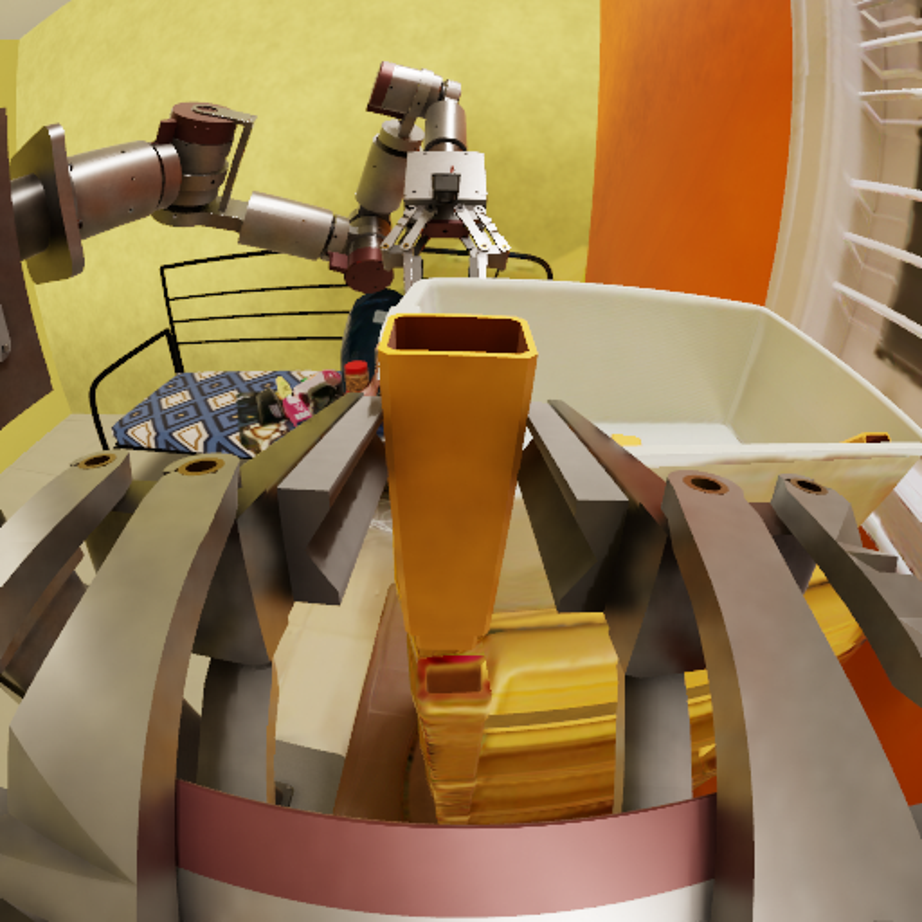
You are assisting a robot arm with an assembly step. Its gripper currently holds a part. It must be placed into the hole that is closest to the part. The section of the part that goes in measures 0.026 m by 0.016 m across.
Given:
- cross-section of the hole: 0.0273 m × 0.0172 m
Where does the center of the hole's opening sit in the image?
[453, 678]

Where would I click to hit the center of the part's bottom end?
[446, 633]

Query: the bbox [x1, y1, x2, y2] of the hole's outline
[425, 662, 482, 693]

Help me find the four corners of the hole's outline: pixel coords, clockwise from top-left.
[425, 663], [480, 662], [482, 692], [425, 693]

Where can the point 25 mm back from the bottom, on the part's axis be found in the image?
[447, 606]

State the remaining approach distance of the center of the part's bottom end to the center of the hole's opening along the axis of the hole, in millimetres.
30.1 mm

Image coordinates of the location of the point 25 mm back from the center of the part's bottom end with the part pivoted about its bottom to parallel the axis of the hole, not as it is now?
[446, 599]

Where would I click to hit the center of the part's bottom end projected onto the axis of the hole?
[454, 646]

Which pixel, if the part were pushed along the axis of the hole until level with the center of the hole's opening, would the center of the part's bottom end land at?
[446, 666]

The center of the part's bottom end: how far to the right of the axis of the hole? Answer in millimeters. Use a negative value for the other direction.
-3.5

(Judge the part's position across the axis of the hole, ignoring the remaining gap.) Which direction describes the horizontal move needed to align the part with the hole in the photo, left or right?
Right

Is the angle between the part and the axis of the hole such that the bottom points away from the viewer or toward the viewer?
Away

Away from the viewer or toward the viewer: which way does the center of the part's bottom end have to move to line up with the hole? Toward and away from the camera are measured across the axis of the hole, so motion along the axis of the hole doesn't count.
Toward

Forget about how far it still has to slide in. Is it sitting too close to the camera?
No

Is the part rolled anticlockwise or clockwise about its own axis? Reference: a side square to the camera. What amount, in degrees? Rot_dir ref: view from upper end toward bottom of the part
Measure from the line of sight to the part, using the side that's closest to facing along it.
1 deg anticlockwise
